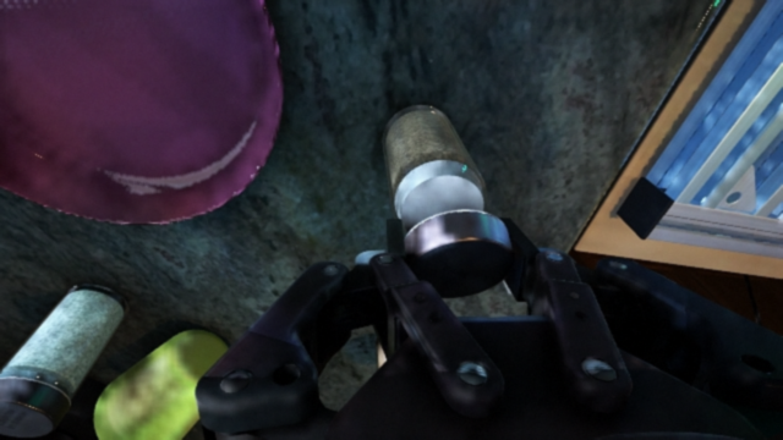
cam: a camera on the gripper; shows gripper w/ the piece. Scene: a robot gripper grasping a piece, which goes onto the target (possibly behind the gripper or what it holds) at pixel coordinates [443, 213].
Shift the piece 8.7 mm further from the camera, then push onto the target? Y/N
No. That move goes the wrong way. Tilt the piece's tail end 4° to the right and 13° nearer to the camera, pivoting on its leading end. Move the piece 8.7 mm nearer to the camera. Then push it straight on.
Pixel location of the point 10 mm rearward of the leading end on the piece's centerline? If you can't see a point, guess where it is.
(458, 263)
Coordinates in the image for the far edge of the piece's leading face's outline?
(463, 269)
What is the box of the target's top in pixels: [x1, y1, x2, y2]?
[397, 173, 488, 248]
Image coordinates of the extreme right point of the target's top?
(488, 198)
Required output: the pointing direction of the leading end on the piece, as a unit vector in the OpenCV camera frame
[-0.07, -0.76, 0.65]
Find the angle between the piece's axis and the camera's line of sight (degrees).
55°
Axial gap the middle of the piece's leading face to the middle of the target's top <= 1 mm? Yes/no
no
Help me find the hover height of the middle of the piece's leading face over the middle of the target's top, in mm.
11.3 mm
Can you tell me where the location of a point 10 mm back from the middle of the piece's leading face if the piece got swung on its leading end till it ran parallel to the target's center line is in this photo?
(459, 259)
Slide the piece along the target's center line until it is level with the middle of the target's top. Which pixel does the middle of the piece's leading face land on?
(448, 227)
